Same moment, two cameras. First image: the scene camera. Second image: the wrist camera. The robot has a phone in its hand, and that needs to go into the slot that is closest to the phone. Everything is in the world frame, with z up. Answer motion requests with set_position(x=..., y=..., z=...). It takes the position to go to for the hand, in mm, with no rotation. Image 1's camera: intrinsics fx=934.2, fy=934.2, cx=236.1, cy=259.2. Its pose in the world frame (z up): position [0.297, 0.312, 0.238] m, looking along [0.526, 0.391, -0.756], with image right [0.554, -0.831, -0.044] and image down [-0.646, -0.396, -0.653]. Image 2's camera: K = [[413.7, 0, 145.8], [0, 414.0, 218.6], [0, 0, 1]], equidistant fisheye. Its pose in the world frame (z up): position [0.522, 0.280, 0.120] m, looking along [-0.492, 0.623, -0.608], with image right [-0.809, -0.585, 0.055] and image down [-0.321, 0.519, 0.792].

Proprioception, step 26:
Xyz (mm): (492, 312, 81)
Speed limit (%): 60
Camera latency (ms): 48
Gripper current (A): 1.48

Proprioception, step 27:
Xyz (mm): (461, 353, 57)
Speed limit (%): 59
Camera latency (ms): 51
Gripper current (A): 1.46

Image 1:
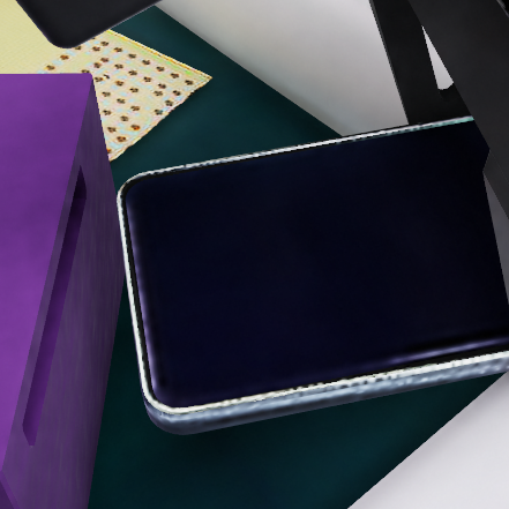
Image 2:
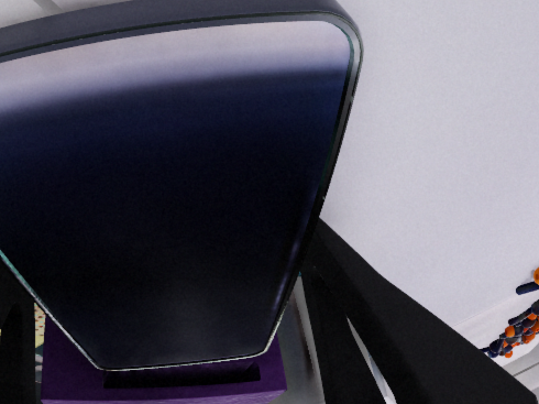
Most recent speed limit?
59%
